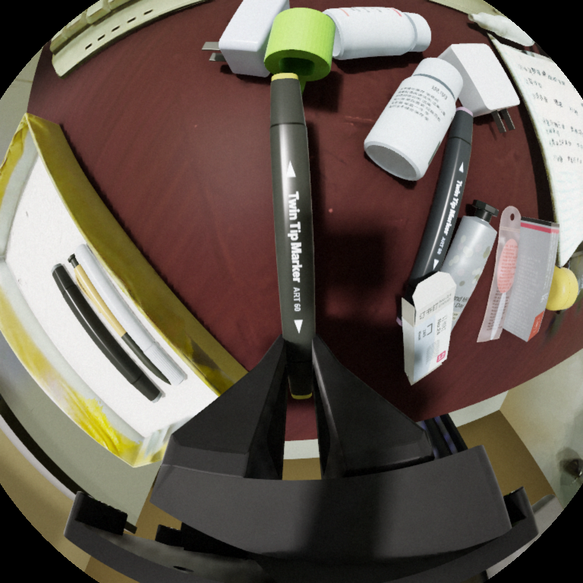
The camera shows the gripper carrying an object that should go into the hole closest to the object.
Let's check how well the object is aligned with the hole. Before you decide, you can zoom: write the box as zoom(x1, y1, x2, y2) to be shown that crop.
zoom(190, 10, 360, 180)
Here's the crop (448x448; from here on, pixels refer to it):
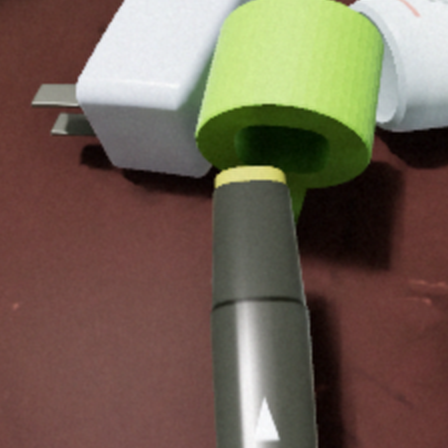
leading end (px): (250, 181)
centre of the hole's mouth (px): (282, 150)
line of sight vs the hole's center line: 57°
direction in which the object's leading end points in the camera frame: [-0.06, -0.95, -0.32]
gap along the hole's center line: 9.6 mm
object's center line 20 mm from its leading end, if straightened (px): (232, 285)
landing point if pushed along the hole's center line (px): (258, 137)
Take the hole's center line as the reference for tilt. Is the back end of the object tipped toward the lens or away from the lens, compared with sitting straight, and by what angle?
Toward the lens, 2°
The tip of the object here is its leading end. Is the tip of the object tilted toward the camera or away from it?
away
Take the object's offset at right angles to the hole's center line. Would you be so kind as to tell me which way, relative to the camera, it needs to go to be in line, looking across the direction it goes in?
Away from the camera
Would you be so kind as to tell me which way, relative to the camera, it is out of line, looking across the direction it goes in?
Toward the camera
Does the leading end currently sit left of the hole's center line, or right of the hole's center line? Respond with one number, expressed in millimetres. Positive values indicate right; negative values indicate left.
-4.2
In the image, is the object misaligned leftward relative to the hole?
Yes
